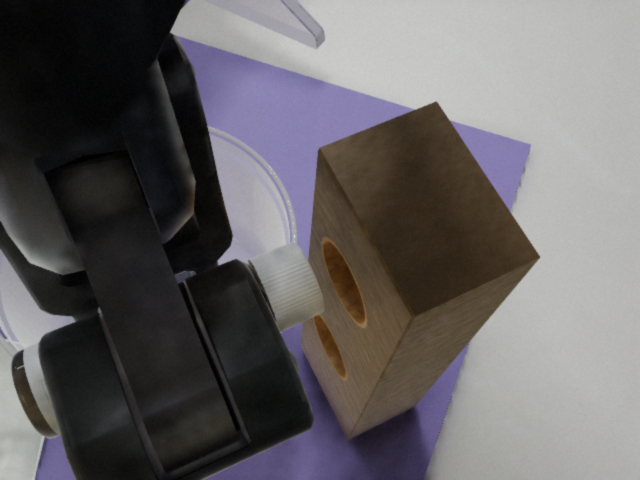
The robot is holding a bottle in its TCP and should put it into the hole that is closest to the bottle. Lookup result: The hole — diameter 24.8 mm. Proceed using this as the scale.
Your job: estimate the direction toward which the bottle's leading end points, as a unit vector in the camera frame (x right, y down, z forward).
[0.90, -0.38, 0.19]

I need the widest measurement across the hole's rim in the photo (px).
91 px

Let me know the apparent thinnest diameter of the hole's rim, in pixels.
21 px

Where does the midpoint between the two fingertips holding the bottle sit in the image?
[175, 345]

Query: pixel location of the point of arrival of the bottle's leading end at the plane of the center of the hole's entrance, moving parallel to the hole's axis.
[334, 265]

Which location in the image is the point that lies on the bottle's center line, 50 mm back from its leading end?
[134, 351]

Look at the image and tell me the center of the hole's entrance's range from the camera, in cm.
19.5 cm

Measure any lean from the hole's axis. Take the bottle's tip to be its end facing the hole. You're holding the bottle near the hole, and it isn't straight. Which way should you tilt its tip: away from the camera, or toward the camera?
away

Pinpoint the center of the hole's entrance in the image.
[343, 282]

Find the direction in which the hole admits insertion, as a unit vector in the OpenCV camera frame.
[0.90, -0.38, 0.23]

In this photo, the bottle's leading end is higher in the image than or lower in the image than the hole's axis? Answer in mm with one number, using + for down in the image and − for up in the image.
-5.3

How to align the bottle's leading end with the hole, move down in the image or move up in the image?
down

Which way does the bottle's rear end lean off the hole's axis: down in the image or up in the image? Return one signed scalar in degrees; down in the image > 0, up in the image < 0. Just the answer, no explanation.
-0.4

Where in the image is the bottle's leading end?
[309, 276]

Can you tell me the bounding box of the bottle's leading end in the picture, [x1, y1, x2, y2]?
[293, 240, 325, 311]

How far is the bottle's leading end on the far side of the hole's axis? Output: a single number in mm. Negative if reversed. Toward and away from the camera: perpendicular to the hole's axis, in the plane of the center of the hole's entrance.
1.1
